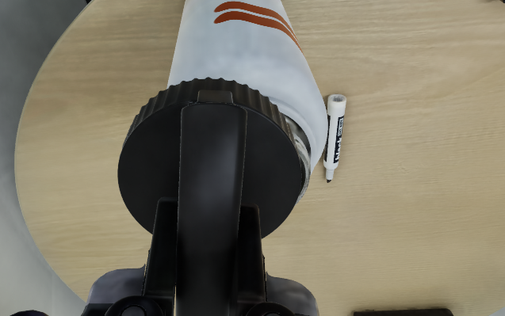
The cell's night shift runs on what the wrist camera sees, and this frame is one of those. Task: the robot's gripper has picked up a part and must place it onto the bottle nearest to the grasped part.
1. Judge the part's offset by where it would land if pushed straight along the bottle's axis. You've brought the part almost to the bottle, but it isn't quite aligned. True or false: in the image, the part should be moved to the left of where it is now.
False

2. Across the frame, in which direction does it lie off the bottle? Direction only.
left

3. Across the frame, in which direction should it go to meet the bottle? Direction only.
right

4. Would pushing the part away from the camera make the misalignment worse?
No

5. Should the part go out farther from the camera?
Yes

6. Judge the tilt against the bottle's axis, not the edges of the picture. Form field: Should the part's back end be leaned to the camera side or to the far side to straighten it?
The back end should be leaned 8° to the far side.
